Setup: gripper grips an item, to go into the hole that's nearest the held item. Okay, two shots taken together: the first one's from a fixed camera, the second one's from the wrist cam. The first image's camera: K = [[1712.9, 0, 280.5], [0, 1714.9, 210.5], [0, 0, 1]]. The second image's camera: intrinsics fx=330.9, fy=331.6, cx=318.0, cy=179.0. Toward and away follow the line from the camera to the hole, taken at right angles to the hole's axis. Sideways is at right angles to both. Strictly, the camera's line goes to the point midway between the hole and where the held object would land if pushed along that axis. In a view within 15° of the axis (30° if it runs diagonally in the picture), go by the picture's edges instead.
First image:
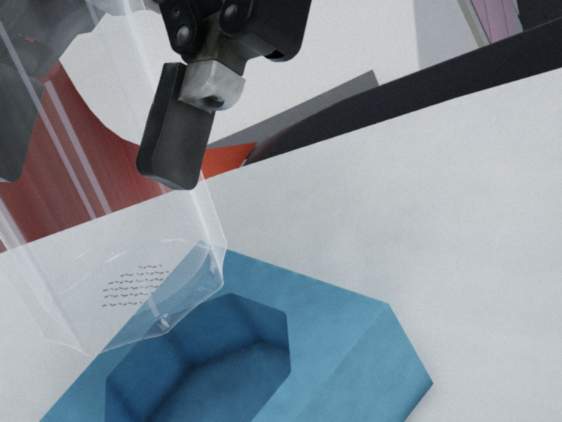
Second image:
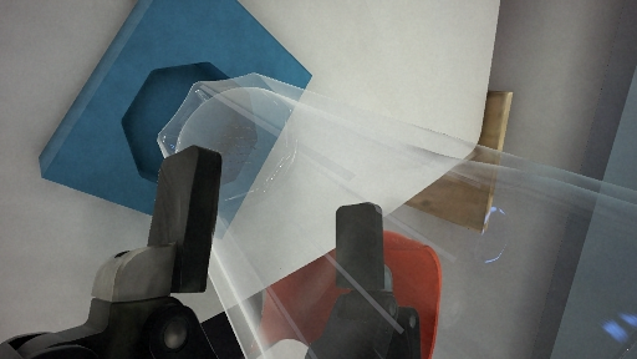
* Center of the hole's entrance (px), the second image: [198, 131]
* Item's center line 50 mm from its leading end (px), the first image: [79, 171]
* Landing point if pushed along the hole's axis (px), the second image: [198, 131]
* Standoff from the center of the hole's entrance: 45 mm
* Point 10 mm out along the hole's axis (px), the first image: [183, 357]

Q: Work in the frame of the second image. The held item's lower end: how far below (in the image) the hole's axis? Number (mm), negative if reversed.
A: 0

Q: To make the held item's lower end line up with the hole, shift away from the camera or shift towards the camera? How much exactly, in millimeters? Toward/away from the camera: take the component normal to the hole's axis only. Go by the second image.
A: 0 mm
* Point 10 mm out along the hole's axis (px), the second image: [205, 134]
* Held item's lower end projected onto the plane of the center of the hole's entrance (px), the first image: [195, 376]
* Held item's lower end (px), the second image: [234, 145]
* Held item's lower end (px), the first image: [137, 292]
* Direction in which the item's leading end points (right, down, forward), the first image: [0.34, 0.82, 0.46]
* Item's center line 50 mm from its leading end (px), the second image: [291, 195]

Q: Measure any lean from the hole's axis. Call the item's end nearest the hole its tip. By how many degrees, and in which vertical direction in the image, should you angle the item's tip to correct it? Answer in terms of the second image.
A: 11° down

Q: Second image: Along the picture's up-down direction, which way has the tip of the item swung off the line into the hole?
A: Upward
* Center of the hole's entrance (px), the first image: [195, 375]
